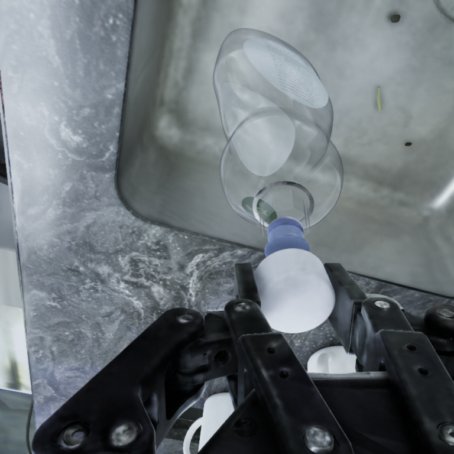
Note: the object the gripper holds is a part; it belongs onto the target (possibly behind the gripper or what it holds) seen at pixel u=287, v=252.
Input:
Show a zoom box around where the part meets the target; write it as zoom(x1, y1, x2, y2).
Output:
zoom(220, 200, 350, 330)
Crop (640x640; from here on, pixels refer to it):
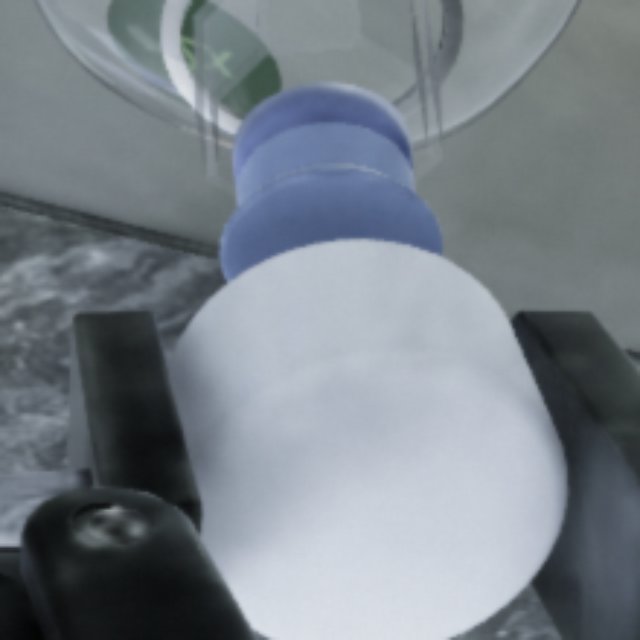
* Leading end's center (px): (341, 391)
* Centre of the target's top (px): (331, 257)
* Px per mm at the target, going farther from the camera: 7.6
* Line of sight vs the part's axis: 37°
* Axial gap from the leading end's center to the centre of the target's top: 12.9 mm
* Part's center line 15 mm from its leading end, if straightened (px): (353, 528)
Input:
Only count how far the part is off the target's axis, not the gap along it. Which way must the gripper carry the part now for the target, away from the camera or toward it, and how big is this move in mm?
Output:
Toward the camera, 4.0 mm.
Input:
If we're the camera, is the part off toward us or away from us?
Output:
away from us
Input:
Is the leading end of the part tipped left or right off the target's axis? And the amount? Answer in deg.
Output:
Left, 7°
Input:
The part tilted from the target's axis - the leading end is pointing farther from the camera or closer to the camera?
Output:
Farther
